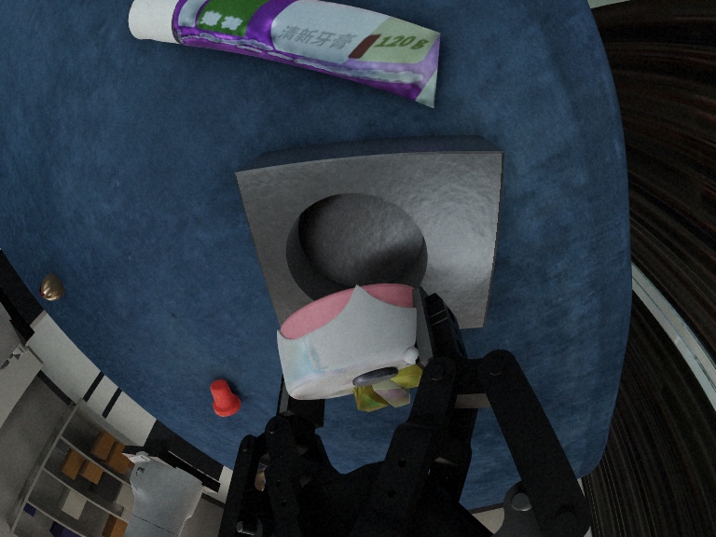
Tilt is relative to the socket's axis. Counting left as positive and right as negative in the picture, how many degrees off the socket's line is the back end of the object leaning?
-23°

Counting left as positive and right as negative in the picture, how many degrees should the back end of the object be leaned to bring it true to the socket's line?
23°

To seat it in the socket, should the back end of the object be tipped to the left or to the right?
left

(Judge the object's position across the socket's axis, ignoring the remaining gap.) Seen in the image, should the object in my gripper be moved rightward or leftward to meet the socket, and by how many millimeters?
Leftward, 2.4 mm

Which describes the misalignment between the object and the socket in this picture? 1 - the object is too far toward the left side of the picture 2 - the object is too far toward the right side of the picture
2

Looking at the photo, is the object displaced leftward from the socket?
No

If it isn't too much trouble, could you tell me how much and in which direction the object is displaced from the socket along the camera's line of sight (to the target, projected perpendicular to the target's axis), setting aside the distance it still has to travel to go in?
15.1 mm away from the camera

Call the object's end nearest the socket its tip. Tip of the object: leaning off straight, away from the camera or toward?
Toward

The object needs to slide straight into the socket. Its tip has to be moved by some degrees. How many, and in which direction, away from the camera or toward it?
25 degrees, away from the camera.
